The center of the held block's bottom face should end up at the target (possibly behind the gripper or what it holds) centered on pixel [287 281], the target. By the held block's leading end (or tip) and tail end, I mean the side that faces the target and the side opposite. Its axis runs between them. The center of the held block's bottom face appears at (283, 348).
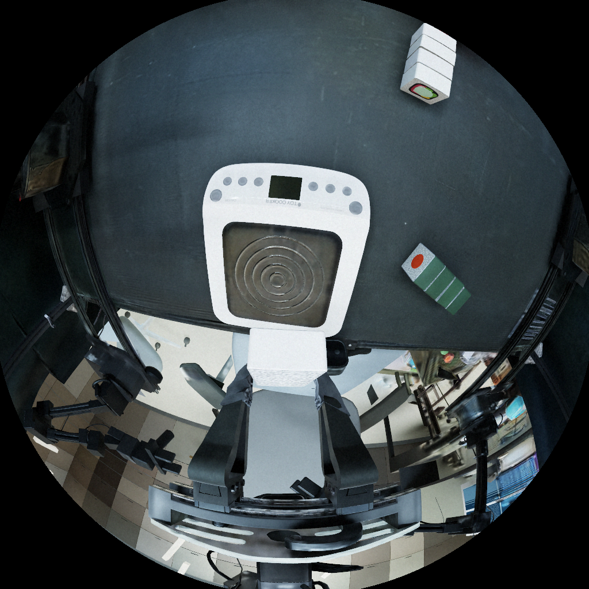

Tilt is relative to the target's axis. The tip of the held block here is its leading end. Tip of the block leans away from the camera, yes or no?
No
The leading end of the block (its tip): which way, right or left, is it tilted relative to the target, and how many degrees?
Left, 9°
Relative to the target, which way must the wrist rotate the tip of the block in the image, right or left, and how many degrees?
Right, 9 degrees
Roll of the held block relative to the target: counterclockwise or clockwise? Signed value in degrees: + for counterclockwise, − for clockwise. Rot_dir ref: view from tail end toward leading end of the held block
-2
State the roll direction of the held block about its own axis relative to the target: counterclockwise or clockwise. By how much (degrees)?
Clockwise, 2°
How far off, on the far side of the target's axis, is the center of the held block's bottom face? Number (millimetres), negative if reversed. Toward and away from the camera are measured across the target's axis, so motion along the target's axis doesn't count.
-3
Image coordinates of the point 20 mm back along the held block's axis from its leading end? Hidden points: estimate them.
(283, 379)
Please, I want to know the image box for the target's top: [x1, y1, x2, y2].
[220, 204, 371, 339]
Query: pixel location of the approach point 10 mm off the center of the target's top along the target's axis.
(286, 286)
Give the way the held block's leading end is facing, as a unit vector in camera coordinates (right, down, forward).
[0.00, -0.86, 0.52]
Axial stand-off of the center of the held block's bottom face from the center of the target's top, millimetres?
90 mm
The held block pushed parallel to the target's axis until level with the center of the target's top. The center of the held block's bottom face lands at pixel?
(295, 279)
